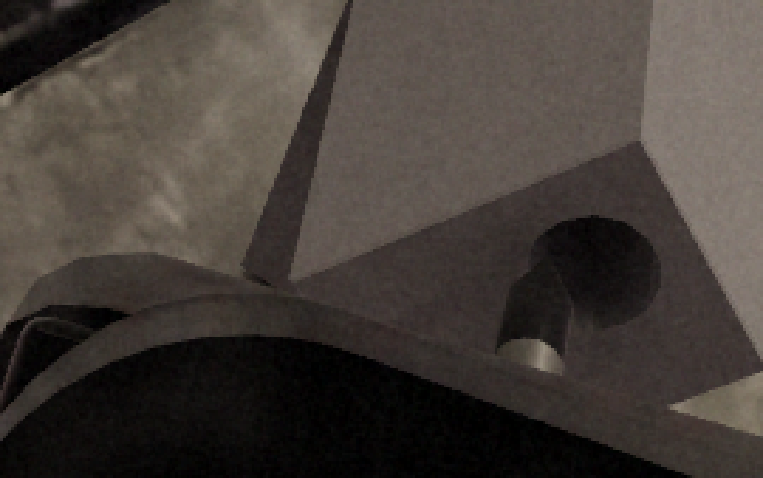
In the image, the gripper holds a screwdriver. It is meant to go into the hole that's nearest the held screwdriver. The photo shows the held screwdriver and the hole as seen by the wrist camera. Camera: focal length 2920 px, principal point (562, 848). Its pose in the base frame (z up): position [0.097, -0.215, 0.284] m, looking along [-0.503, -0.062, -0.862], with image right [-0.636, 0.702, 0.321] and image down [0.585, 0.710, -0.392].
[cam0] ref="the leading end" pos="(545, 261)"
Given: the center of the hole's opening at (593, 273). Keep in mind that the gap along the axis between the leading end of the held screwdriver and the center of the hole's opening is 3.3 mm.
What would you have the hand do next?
Swing the screwdriver's back end 4° closer to the camera, pivoting on its leading end. Move the screwdriver 4 mm right and 3 mm farther from the camera. Then guide it straight in.
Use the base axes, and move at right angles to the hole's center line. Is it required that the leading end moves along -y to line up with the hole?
no
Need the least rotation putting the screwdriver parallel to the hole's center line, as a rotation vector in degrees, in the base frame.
[2, -4, 0]
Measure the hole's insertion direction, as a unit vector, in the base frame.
[-0.81, -0.50, -0.31]
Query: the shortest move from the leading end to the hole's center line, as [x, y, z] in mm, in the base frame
[-2.1, 4.4, -1.6]
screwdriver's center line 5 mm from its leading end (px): (539, 298)
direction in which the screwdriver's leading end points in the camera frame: [0.10, -0.75, 0.65]
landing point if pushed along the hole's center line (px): (548, 240)
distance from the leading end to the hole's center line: 5 mm
